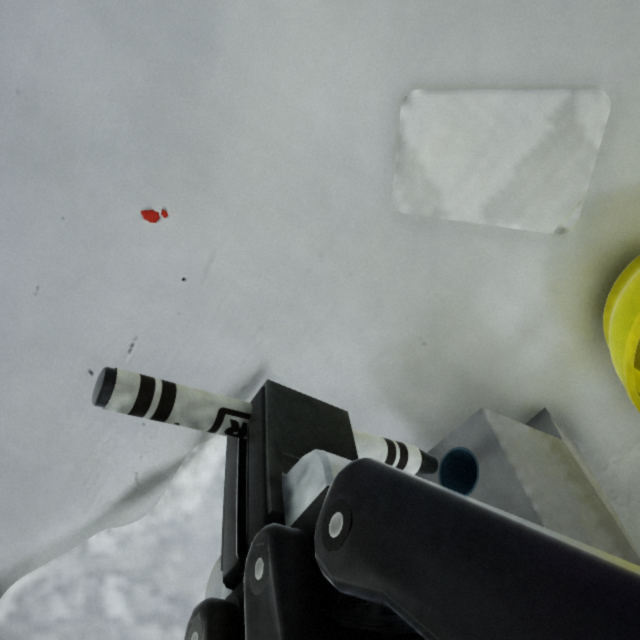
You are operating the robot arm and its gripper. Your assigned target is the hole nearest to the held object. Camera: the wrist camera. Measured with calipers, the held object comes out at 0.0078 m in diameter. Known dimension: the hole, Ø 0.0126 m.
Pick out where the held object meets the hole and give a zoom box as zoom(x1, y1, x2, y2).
zoom(350, 380, 510, 540)
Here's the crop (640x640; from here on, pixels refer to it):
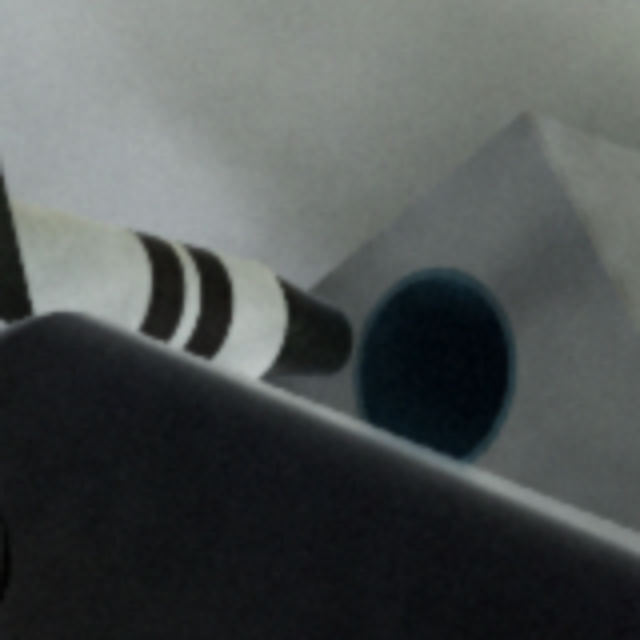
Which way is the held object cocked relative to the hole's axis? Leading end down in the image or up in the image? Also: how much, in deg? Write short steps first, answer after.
Leading end at (333, 343)
20 mm back along its center line: (113, 290)
If it were straight, that would be at (116, 279)
The difference has a component of 11.3 px down in the image
At about 16.33 px/mm, that's 11.3 / 16.33 = 0.7 mm
Its back end leans asin(0.7 / 20) = 2° that way, so its leading end points up in the image
So: 2° up
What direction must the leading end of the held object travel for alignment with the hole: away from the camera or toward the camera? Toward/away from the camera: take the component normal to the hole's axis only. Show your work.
Leading end at (333, 343), hole at (432, 370)
Gap along the axis ≈ 6.1 mm
Pushed straight in, it lands at (394, 361)
Its miss has a component of 39.0 px away from the camera
Scale that way ≈ 11.59 px/mm
Offset = 39.0 / 11.59 = 3.4 mm
So: Toward
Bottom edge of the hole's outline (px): (411, 464)
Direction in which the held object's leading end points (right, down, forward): [0.80, 0.31, 0.51]
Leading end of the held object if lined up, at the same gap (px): (371, 352)
